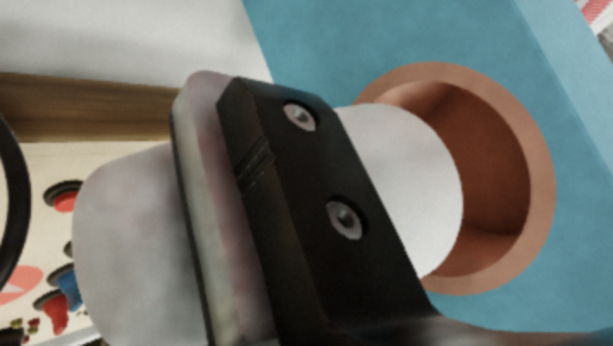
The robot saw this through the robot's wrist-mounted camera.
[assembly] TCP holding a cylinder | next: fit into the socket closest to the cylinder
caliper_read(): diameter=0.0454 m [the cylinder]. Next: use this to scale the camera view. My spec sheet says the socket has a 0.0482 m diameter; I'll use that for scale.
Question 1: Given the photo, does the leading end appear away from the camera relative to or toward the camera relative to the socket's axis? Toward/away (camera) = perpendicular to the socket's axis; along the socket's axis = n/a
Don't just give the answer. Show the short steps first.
Leading end at [374, 192], socket at [422, 180]
Gap along the axis ≈ 6.2 mm
Pushed straight in, it lands at [389, 188]
Its miss has a component of 34.2 px away from the camera
Scale that way ≈ 3.33 px/mm
Offset = 34.2 / 3.33 = 10.3 mm
Answer: away
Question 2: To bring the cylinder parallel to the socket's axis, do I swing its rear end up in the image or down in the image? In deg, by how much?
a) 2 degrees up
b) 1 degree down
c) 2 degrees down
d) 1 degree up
c
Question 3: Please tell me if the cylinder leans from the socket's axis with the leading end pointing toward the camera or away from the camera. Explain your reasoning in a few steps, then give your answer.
Leading end at [374, 192]
50 mm back along its center line: [209, 234]
If it were straight, that would be at [205, 246]
The difference has a component of 6.3 px toward the camera
At about 2.73 px/mm, that's 6.3 / 2.73 = 2.3 mm
Its rear end leans asin(2.3 / 50) = 3° that way, so its leading end points away from the camera
Answer: away
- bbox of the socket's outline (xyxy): [346, 80, 530, 276]
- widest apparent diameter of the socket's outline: 203 px
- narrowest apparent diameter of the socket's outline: 176 px
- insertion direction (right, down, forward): [0.76, -0.13, 0.64]
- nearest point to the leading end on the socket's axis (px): [408, 184]
